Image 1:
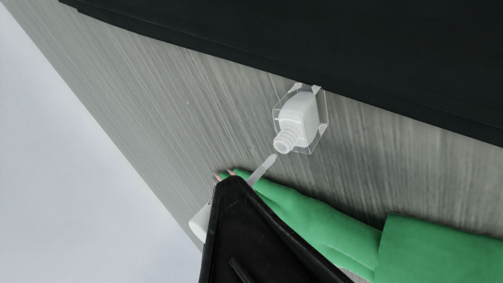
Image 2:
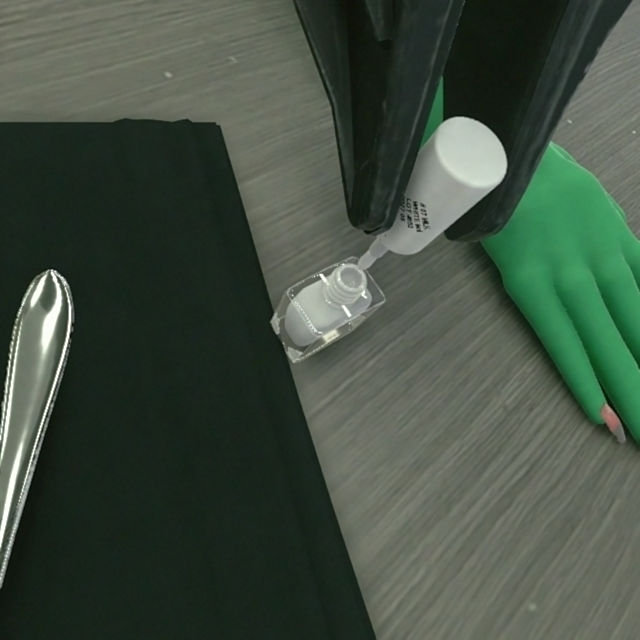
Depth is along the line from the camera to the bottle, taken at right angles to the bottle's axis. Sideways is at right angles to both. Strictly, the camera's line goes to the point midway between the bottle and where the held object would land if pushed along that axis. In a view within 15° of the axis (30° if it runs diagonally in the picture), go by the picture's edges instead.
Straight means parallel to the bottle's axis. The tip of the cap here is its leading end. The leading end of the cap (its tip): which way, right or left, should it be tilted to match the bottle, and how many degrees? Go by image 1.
Left, 5.6°
